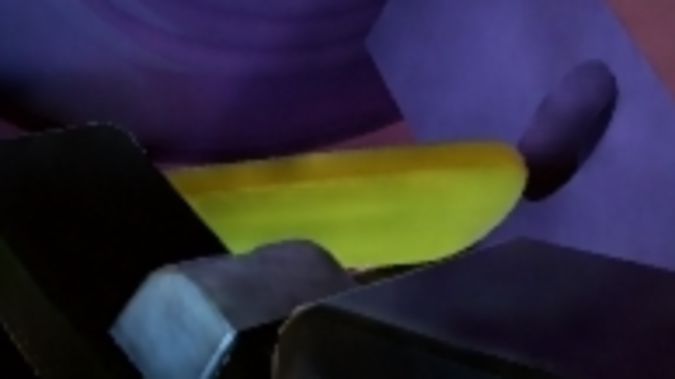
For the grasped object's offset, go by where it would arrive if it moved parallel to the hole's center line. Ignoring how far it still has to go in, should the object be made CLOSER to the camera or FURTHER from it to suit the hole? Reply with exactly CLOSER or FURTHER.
CLOSER
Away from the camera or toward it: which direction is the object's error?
Away from the camera.
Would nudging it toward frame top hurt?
No
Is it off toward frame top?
No
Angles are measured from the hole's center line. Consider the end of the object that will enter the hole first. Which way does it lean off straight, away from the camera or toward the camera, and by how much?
Away from the camera, 6°
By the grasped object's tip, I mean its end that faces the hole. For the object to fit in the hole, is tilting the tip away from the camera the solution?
No
